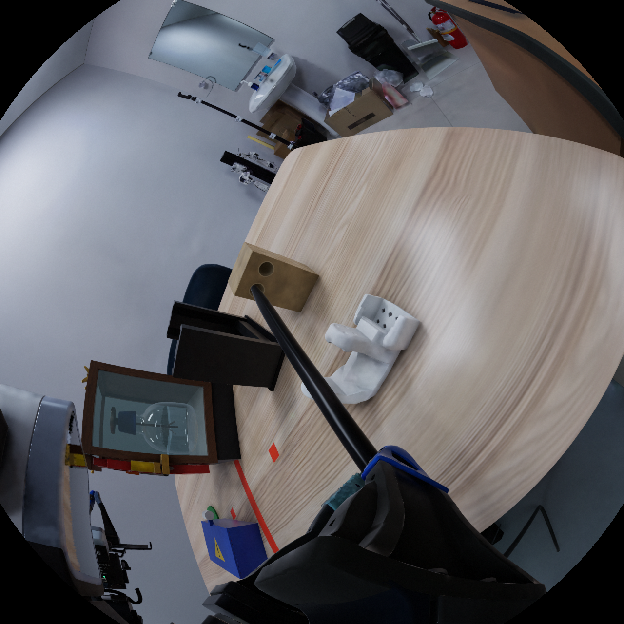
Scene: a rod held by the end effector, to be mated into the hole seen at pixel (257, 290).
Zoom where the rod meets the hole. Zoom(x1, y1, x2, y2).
zoom(200, 250, 300, 350)
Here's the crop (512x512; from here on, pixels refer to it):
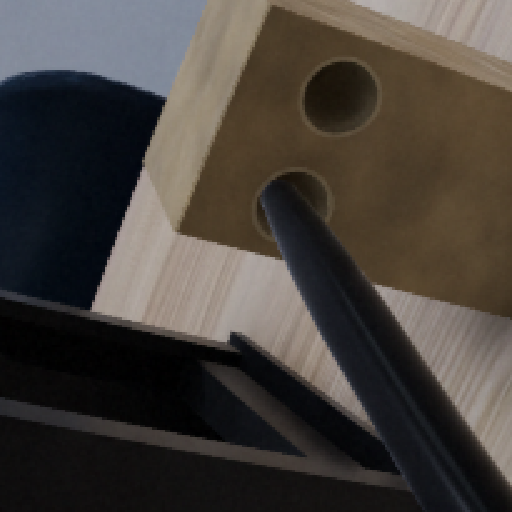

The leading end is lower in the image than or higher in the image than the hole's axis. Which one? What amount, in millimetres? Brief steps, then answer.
Leading end at (277, 193), hole at (293, 206)
Gap along the axis ≈ 15.9 mm
Pushed straight in, it lands at (257, 161)
Its miss has a component of 52.0 px toward the top of the picture
Scale that way ≈ 4.39 px/mm
Offset = 52.0 / 4.39 = 11.8 mm
Answer: 11.8 mm higher

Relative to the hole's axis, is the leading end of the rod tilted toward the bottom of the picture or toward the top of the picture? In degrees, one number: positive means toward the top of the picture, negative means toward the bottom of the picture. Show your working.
Leading end at (277, 193)
50 mm back along its center line: (354, 317)
If it were straight, that would be at (359, 319)
The difference has a component of 2.9 px toward the top of the picture
At about 5.3 px/mm, that's 2.9 / 5.3 = 0.5 mm
Its back end leans asin(0.5 / 50) = 1° that way, so its leading end points toward the bottom of the picture
Answer: -1

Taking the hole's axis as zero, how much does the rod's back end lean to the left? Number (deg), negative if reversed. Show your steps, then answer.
Leading end at (277, 193)
50 mm back along its center line: (354, 317)
If it were straight, that would be at (359, 319)
The difference has a component of 5.2 px to the left
At about 6.07 px/mm, that's 5.2 / 6.07 = 0.9 mm
Its back end leans asin(0.9 / 50) = 1° that way, so its leading end points to the right
Answer: +1
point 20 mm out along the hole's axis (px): (320, 249)
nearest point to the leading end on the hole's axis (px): (314, 239)
